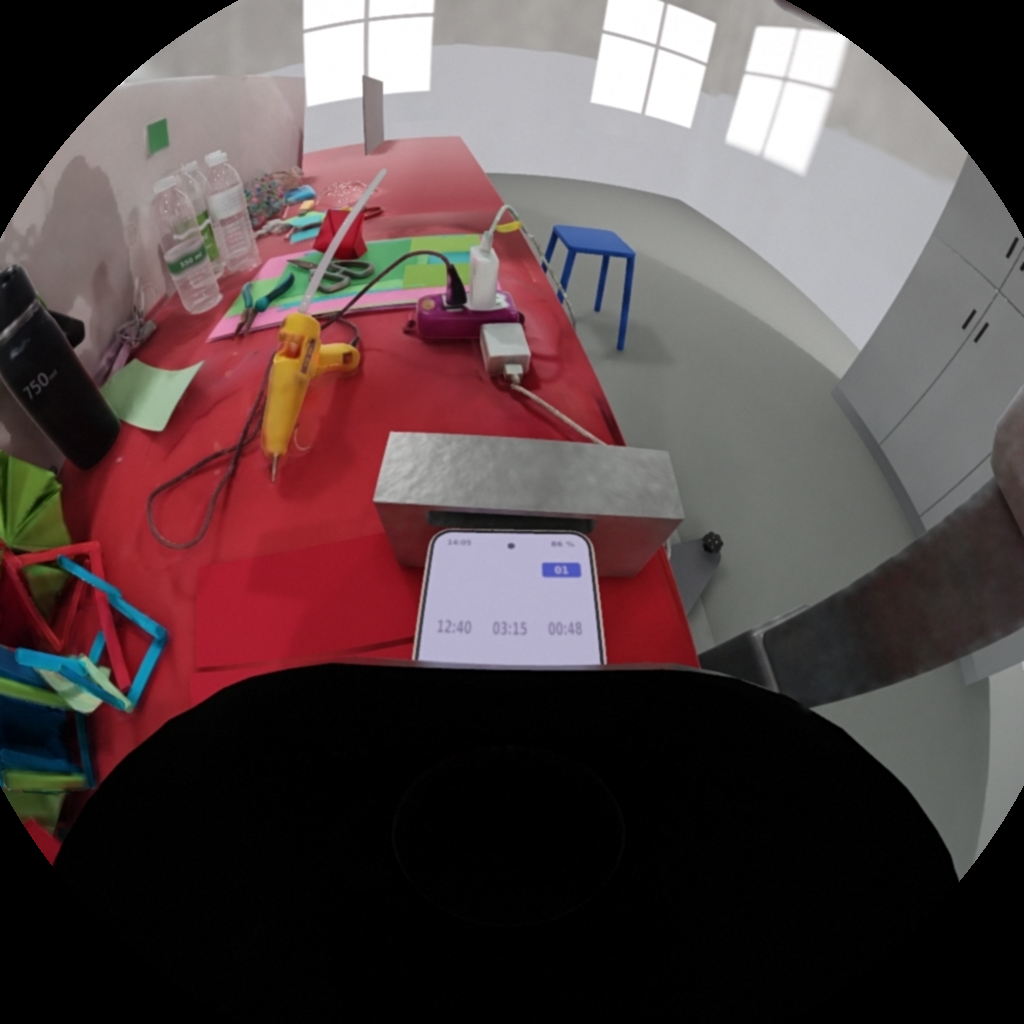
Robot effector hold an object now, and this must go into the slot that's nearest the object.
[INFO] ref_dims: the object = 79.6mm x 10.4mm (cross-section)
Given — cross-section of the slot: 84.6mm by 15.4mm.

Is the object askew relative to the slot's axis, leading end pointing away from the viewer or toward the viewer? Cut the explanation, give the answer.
Away

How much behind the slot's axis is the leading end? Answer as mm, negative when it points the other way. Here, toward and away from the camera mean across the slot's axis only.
3

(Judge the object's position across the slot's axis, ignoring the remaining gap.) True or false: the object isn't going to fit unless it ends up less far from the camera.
True

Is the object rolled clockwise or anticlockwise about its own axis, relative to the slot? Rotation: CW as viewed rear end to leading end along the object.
Anticlockwise

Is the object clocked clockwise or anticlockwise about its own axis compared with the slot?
Anticlockwise

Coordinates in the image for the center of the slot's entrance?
(511, 522)

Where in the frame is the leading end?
(511, 534)

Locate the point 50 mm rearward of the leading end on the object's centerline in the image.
(509, 627)

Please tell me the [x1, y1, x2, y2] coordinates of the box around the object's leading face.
[441, 527, 581, 540]

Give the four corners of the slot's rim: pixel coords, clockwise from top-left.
(425, 510), (598, 519), (590, 534), (428, 525)

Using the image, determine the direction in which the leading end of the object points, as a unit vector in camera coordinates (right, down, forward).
[0.01, -0.76, 0.64]

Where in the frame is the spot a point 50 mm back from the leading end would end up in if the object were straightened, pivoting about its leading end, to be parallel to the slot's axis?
(509, 632)

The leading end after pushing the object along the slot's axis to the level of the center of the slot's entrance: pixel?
(511, 526)

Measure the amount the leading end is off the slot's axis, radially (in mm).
3 mm
